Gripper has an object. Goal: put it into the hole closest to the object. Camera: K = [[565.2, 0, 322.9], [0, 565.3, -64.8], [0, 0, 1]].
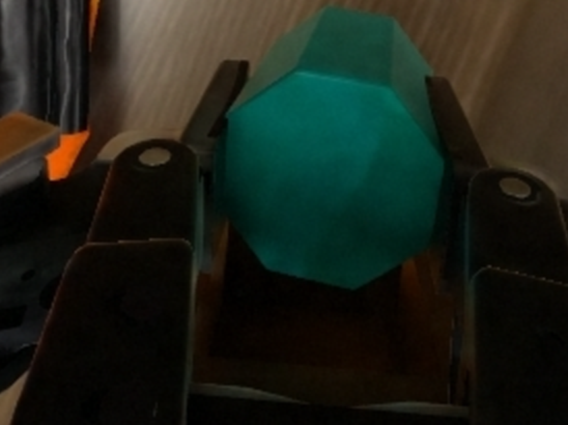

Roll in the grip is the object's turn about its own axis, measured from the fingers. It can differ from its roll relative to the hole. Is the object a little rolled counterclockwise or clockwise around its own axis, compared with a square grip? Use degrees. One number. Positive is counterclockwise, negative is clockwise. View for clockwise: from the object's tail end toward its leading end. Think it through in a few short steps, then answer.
Across its leading end, its midline runs from (281, 200) to (369, 219)
Square in the fingers, that would run from (280, 203) to (369, 216)
So it's rolled about 6° clockwise
Answer: -6

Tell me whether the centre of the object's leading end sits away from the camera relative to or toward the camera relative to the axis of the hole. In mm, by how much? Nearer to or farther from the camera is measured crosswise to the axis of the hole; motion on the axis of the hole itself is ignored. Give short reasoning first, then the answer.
Leading end at (325, 210), hole at (315, 277)
Gap along the axis ≈ 11.2 mm
Pushed straight in, it lands at (320, 262)
Its miss has a component of 14.9 px away from the camera
Scale that way ≈ 3.08 px/mm
Offset = 14.9 / 3.08 = 4.8 mm
Answer: Away, 4.8 mm

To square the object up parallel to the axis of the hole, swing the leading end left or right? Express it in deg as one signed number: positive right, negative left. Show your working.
Leading end at (325, 210)
30 mm back along its center line: (346, 73)
If it were straight, that would be at (338, 66)
The difference has a component of 8.9 px right
At about 4.98 px/mm, that's 8.9 / 4.98 = 1.8 mm
Its tail end leans asin(1.8 / 30) = 3° that way, so its leading end points left
Answer: 3

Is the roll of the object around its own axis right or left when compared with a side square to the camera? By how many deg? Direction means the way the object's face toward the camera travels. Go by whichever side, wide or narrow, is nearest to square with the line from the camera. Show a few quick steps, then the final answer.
Across its leading end, its midline runs from (281, 200) to (369, 219)
Square to the camera, that would run from (281, 201) to (369, 218)
So it's rolled about 2° left
Answer: Left, 2°

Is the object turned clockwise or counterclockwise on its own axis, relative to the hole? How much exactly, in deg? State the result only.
Clockwise, 7°

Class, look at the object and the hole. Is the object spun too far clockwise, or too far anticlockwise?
clockwise

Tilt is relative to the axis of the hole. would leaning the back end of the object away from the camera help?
yes

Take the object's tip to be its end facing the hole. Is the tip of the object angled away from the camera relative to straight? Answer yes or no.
yes
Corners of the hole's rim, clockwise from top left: (230, 209), (405, 225), (443, 378), (182, 353)
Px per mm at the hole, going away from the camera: 3.2
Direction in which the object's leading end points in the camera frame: [-0.14, 0.98, 0.16]
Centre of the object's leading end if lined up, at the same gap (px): (320, 222)
